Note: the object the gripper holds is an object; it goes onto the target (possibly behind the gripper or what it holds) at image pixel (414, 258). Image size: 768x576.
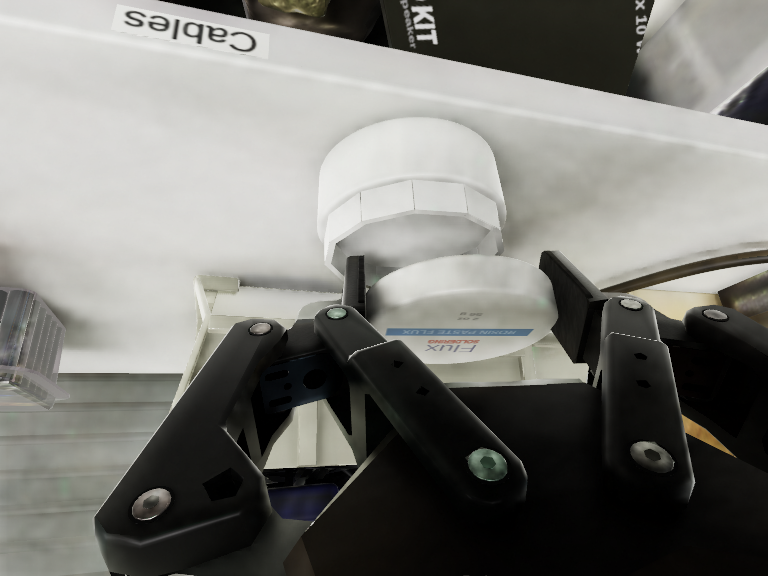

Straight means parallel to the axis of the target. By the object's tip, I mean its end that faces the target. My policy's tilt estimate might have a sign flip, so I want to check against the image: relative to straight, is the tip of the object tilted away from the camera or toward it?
The tip is tilted away from the camera.
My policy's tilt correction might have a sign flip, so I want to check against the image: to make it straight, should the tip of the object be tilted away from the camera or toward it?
The tip should be tilted toward the camera.
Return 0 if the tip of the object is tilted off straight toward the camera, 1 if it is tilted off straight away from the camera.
1
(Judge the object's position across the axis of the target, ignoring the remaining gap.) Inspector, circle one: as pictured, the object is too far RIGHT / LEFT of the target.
Right
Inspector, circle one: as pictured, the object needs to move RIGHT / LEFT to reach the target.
Left
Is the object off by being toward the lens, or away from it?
Away from the lens, 17.3 mm.
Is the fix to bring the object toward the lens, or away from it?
Toward the lens, 17.3 mm.
